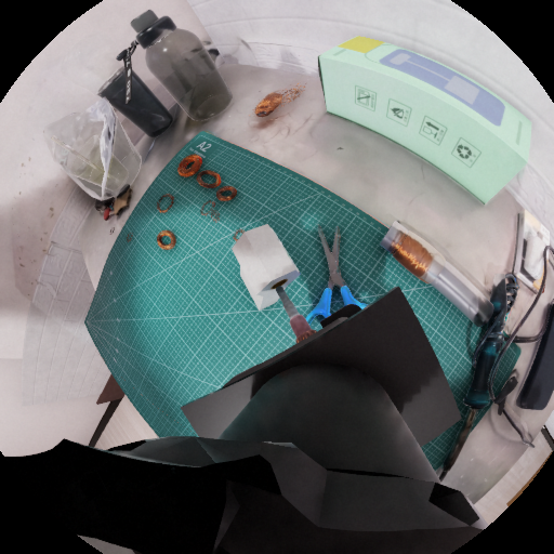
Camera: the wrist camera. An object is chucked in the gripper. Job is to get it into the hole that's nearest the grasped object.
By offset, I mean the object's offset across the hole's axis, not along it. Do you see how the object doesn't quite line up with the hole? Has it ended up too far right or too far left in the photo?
It's ended up too far left.

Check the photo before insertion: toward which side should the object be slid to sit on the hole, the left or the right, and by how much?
The right, 2 mm

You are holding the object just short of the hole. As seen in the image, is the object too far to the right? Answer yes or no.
No

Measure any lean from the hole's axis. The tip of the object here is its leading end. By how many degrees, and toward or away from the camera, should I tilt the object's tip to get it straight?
10 degrees, toward the camera.

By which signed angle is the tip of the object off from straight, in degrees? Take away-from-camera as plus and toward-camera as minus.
+10°

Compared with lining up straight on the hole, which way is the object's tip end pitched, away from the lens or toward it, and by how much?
Away from the lens, 10°
